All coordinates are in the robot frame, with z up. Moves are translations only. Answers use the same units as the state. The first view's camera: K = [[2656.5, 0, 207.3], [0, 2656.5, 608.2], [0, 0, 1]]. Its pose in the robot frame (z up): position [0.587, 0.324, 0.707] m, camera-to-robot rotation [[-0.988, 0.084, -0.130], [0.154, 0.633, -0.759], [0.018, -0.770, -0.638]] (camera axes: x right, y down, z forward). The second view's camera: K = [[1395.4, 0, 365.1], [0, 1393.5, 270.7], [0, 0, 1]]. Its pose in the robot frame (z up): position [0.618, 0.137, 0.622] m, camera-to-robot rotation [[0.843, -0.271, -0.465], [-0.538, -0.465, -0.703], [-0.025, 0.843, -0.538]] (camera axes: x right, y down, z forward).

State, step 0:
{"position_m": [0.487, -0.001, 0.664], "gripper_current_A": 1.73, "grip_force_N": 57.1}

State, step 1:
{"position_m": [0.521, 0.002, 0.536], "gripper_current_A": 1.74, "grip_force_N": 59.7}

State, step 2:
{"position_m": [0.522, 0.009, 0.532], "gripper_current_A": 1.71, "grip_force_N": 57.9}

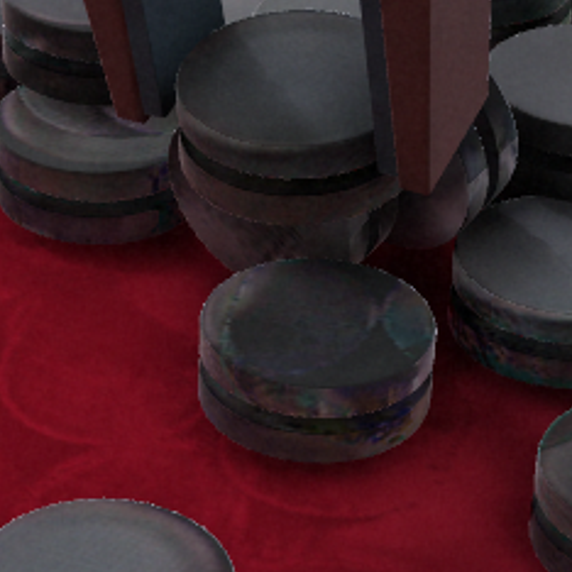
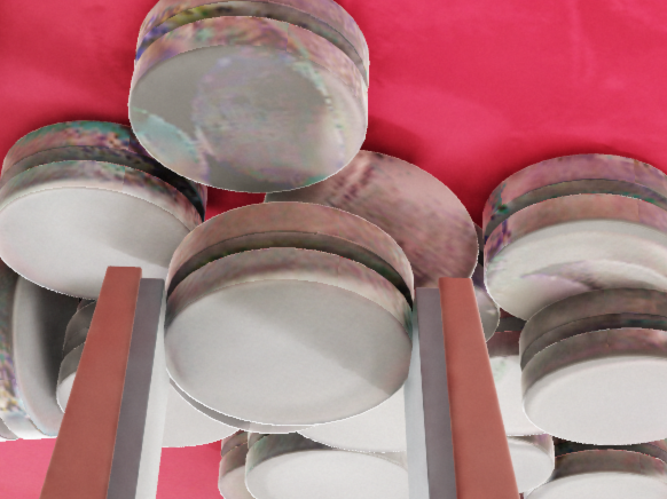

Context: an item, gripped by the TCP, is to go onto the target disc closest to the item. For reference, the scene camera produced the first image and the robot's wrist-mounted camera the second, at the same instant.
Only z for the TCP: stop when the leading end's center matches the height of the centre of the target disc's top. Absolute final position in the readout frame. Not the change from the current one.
[0.522, 0.009, 0.512]
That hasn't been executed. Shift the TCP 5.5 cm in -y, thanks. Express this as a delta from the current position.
[0.000, -0.055, 0.000]
